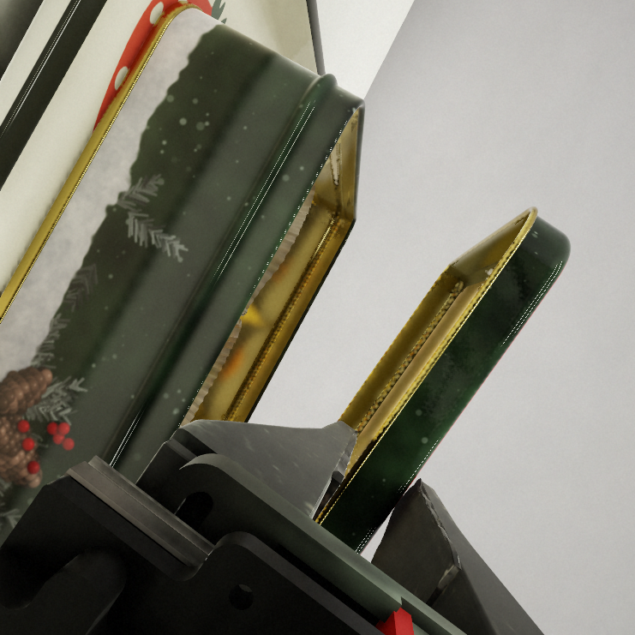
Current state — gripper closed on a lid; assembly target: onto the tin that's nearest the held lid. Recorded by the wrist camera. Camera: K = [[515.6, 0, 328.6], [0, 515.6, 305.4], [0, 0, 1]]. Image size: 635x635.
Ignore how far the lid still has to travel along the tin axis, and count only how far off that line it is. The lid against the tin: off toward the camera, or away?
away

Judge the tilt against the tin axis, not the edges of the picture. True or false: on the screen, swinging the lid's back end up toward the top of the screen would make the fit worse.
False

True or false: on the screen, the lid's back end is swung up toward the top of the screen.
False

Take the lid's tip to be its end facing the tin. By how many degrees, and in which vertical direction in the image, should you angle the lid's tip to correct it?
6.9° down
